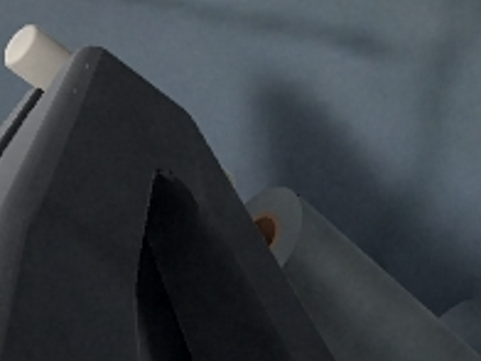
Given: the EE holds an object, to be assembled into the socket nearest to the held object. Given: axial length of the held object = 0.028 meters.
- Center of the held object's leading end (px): (222, 195)
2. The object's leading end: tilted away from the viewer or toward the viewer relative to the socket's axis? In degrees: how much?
Away, 5 deg
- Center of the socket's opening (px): (256, 239)
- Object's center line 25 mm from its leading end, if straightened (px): (45, 43)
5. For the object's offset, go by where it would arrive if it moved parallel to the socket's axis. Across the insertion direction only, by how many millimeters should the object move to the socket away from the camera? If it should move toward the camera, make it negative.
+9 mm
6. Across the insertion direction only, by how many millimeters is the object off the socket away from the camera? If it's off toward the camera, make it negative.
-9 mm
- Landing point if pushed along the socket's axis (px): (303, 265)
